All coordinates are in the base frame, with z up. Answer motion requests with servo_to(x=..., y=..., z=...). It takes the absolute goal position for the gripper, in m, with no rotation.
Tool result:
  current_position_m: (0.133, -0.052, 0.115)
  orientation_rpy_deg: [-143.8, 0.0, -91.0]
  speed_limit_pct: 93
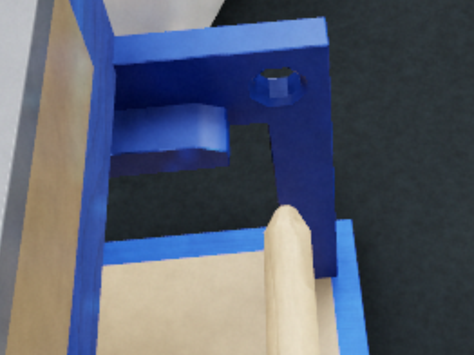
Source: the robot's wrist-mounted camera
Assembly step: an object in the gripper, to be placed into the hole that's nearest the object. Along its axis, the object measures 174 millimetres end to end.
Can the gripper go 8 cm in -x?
servo_to(x=0.053, y=-0.052, z=0.115)
